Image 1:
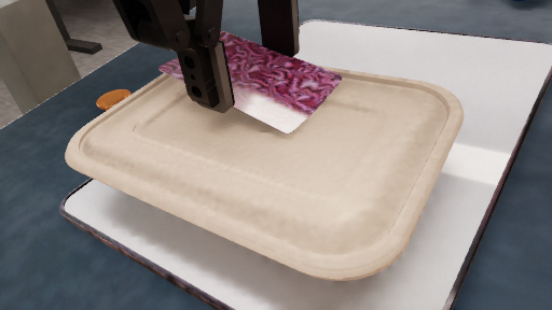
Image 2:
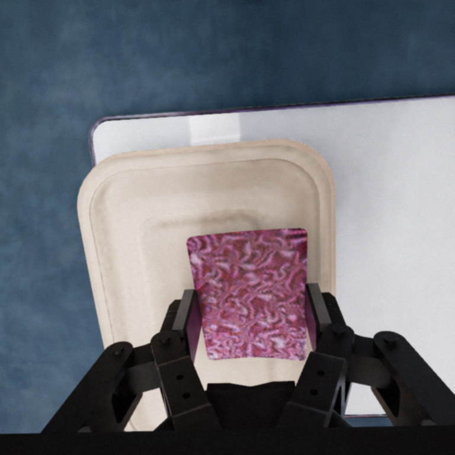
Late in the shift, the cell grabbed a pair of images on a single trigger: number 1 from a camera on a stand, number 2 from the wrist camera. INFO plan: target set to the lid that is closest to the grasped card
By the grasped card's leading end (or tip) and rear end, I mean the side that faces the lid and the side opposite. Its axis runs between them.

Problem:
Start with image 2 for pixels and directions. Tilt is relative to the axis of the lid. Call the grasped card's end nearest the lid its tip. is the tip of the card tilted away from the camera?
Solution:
no
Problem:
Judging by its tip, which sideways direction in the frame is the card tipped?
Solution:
Left
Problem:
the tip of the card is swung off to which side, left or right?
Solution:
left
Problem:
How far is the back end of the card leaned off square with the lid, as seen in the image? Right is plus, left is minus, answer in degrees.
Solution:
3°
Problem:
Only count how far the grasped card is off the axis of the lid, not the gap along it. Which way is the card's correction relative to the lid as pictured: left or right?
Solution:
Left
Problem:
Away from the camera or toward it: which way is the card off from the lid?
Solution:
toward
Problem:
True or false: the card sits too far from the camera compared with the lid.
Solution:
False
